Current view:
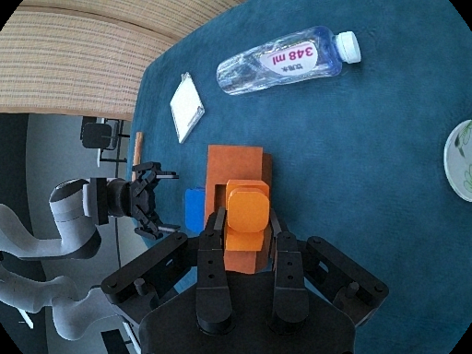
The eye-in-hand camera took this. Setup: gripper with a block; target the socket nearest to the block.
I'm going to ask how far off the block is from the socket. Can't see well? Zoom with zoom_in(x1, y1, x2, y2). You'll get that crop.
zoom_in(160, 160, 320, 320)
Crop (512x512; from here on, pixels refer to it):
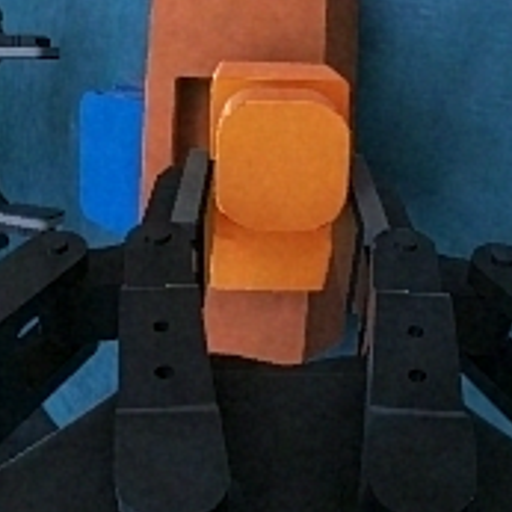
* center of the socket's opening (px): (224, 184)
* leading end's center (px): (270, 168)
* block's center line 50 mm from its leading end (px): (277, 227)
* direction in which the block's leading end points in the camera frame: [0.01, -0.08, 1.00]
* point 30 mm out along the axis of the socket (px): (219, 202)

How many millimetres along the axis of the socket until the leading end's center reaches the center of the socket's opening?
Hard to tell when looking along the axis: about 0 to 19 mm. A side view would help.
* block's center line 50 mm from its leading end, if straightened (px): (275, 199)
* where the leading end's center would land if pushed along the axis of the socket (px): (269, 165)

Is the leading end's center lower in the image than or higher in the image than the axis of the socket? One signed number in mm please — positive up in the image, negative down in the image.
6.2

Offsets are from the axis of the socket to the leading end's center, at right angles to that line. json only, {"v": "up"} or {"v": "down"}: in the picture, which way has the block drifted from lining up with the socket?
{"v": "up"}

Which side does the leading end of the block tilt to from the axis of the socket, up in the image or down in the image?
up

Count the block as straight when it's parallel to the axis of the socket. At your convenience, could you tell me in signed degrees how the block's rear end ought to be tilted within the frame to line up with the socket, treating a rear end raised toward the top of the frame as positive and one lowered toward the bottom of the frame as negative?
+8°

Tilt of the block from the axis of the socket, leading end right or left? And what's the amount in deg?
left, 1 degree

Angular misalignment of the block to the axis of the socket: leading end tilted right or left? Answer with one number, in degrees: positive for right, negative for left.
-1
